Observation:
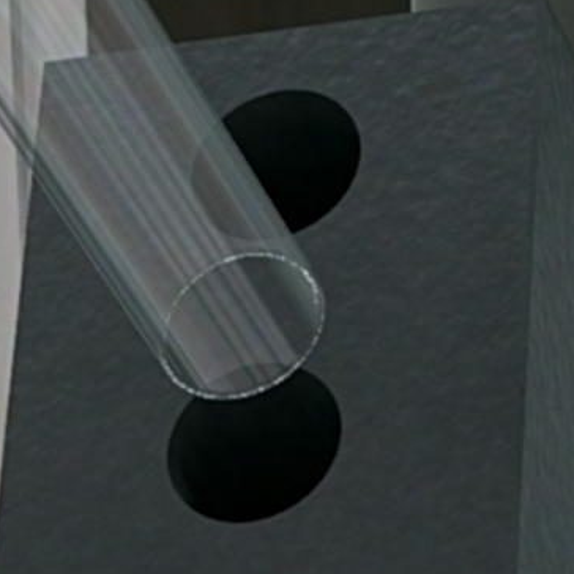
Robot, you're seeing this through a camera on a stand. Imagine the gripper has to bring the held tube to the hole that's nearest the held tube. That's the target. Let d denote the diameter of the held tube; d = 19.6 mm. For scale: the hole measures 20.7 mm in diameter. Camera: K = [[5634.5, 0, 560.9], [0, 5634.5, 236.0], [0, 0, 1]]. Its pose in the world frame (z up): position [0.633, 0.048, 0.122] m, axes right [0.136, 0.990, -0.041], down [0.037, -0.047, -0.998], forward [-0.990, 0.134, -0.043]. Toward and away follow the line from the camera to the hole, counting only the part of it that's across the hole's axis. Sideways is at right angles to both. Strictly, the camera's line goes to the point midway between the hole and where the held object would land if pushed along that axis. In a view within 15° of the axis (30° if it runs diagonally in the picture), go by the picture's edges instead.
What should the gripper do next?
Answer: Move the held tube 5.9 mm left and 4.8 mm towards the camera. Then guide it straight in.

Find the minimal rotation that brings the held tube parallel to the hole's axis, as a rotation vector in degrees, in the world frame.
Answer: [0, 1, 1]

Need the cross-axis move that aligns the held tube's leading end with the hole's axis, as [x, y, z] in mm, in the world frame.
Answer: [3.0, -3.5, -6.1]

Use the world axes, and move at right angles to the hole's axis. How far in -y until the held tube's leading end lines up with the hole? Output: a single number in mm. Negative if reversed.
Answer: 3.5

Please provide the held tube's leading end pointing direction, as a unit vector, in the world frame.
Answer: [-0.72, 0.37, -0.58]

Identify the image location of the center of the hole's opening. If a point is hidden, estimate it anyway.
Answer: (253, 442)

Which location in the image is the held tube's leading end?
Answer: (242, 324)

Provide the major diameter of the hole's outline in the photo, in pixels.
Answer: 185 px

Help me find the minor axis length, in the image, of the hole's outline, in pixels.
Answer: 148 px

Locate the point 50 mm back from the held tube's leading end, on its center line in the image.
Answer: (78, 71)

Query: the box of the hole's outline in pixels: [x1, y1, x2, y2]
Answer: [166, 362, 341, 523]

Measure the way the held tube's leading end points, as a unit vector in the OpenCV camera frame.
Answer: [0.29, 0.54, 0.79]

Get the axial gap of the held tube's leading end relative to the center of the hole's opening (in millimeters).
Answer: 13.2 mm

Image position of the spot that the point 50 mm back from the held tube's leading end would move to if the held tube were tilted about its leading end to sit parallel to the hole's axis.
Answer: (86, 76)

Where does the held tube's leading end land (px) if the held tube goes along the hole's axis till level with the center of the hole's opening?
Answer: (280, 384)
